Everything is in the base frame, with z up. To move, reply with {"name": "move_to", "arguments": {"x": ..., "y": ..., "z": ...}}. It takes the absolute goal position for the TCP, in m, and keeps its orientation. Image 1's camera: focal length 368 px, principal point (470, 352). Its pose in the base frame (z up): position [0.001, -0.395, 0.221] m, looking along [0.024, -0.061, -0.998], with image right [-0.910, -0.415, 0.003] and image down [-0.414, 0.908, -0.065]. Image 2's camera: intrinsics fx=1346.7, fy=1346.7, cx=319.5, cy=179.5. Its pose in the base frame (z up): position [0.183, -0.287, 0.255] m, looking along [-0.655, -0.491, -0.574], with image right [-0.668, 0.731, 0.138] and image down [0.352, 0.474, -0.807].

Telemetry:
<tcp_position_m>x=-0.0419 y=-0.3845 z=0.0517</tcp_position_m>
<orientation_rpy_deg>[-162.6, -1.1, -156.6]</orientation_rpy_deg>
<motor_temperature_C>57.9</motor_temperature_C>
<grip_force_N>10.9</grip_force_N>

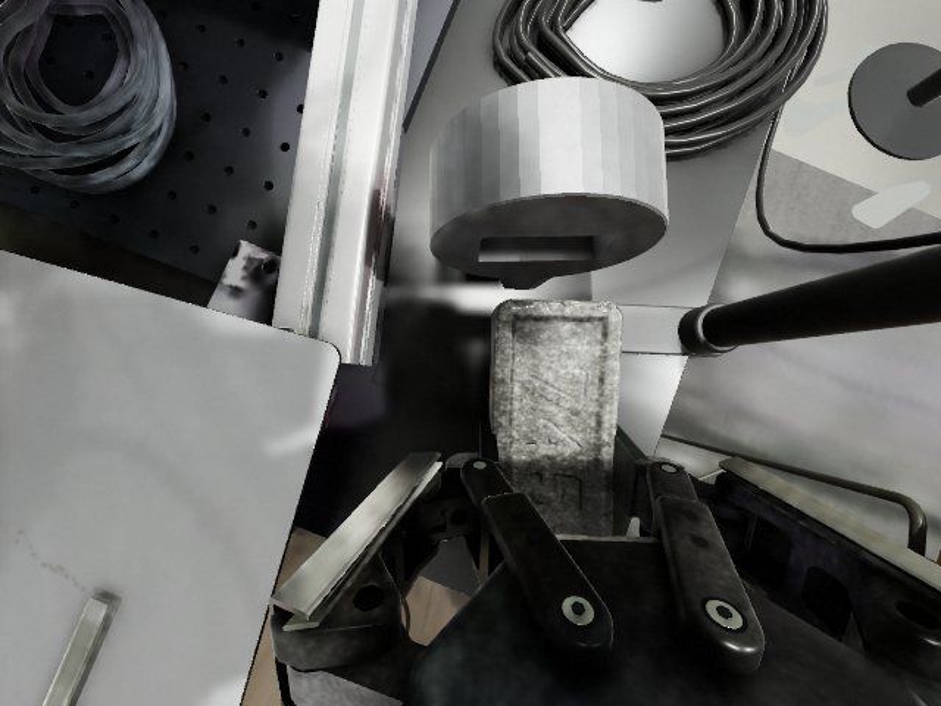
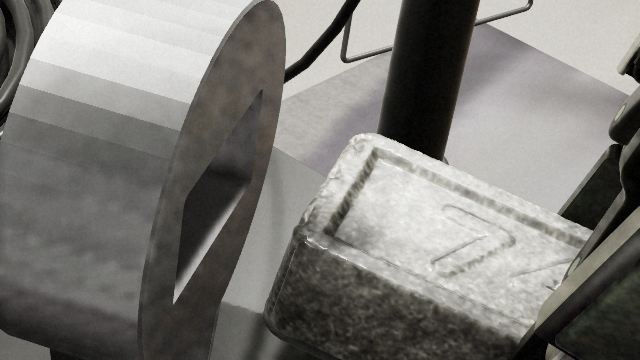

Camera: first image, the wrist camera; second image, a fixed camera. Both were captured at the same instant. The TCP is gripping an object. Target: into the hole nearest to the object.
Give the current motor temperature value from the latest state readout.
57.9 C
